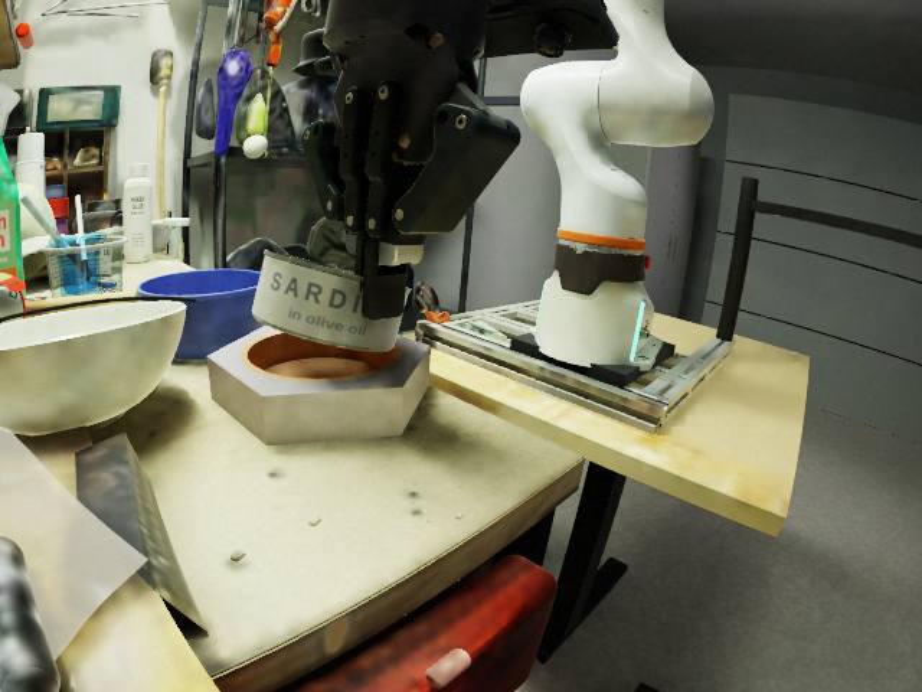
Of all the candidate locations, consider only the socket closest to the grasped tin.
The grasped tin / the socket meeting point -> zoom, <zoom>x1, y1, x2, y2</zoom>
<zoom>170, 180, 430, 440</zoom>
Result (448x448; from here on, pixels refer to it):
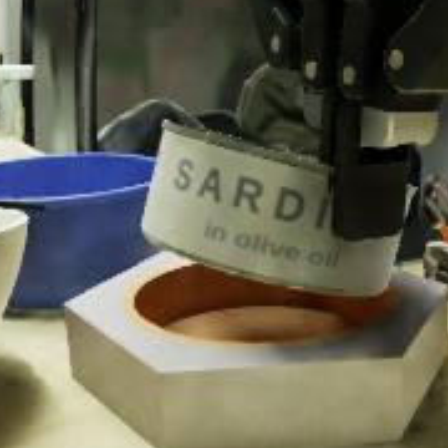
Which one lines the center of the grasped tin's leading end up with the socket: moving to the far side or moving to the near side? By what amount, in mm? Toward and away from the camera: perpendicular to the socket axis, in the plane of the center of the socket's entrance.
Unclear from this view: somewhere between 5.0 mm to the near side and 6.0 mm to the far side. A closer look or another angle would help.
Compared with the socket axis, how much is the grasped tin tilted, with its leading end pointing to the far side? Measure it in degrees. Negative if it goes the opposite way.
-8
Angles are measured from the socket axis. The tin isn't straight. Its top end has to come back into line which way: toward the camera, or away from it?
toward
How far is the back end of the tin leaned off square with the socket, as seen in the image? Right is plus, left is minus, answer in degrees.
14°
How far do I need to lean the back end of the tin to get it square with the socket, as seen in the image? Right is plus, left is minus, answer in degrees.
-14°
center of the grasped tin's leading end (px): (263, 259)
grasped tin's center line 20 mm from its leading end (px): (279, 199)
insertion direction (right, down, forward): [-0.08, 0.95, 0.31]
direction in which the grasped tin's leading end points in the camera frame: [-0.28, 0.96, 0.10]
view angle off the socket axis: 71°
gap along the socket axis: 11.0 mm
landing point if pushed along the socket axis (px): (263, 292)
